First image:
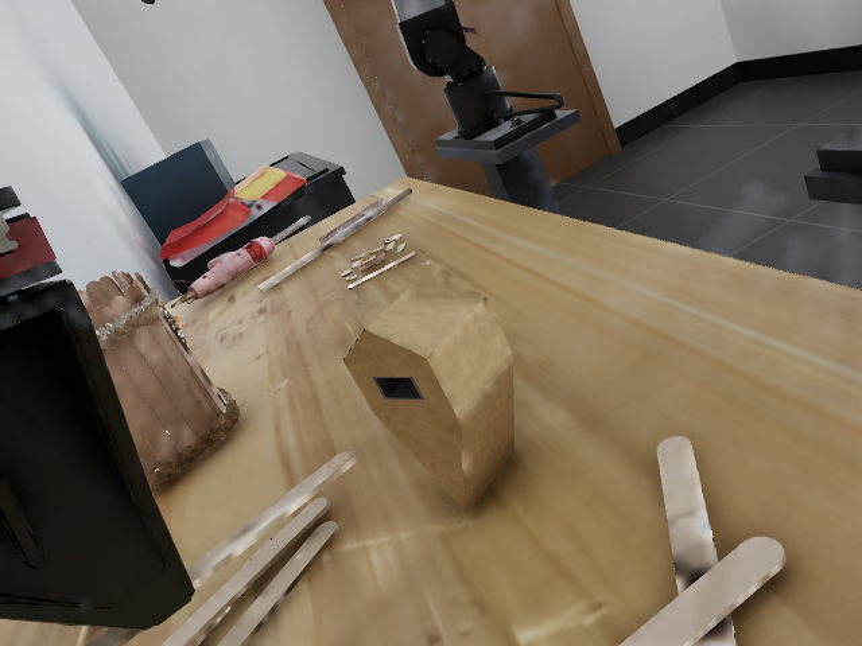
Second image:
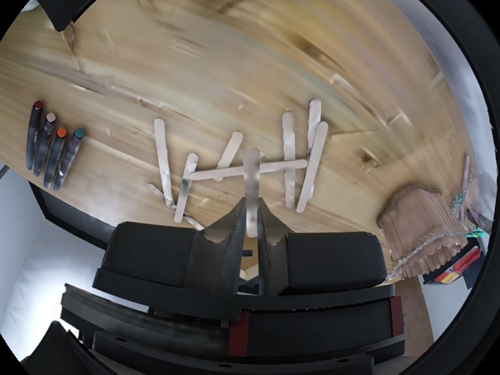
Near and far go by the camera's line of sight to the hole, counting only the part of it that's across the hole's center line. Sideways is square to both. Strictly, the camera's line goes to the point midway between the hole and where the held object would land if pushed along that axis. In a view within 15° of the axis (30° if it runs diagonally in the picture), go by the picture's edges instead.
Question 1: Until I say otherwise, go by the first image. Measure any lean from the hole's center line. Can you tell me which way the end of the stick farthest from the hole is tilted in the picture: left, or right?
Left
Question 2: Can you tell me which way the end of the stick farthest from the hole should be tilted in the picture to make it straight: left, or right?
Right
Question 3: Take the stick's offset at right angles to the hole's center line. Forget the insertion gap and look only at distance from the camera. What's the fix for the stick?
Move it toward the camera.
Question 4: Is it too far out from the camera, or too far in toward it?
Too far out from the camera, 12 mm.
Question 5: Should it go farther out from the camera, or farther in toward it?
Farther in toward the camera, 12 mm.
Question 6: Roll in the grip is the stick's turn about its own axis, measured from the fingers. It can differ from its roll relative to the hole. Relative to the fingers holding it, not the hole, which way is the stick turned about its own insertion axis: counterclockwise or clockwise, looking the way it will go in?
Counterclockwise
